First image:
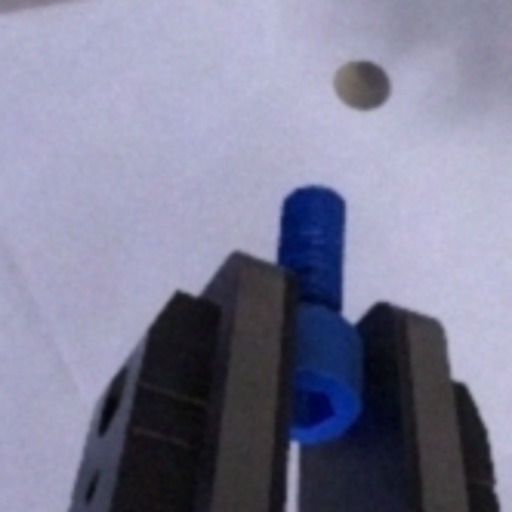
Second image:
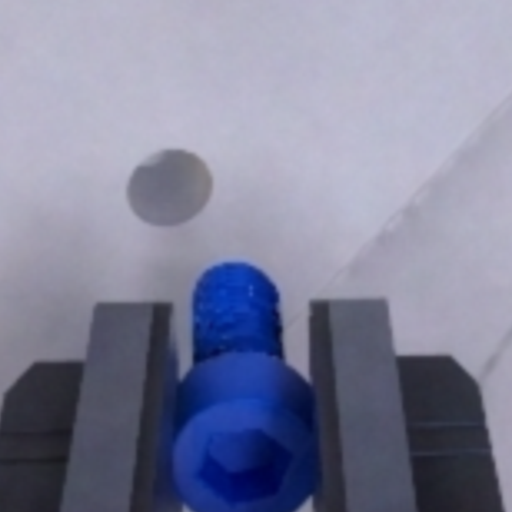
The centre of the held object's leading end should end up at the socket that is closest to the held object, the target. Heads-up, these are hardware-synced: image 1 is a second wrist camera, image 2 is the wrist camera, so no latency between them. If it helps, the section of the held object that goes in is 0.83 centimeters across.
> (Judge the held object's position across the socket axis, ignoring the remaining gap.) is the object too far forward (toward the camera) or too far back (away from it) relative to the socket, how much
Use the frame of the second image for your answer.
too far forward, 2.0 mm
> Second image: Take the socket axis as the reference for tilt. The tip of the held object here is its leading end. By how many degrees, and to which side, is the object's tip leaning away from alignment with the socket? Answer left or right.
9 degrees, right
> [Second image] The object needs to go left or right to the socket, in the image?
Left
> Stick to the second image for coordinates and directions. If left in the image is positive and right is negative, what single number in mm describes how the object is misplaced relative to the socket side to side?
-1.8 mm
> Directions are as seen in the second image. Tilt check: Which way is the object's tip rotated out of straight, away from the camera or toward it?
The tip is rotated 6° away from the camera.
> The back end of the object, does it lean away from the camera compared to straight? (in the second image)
No
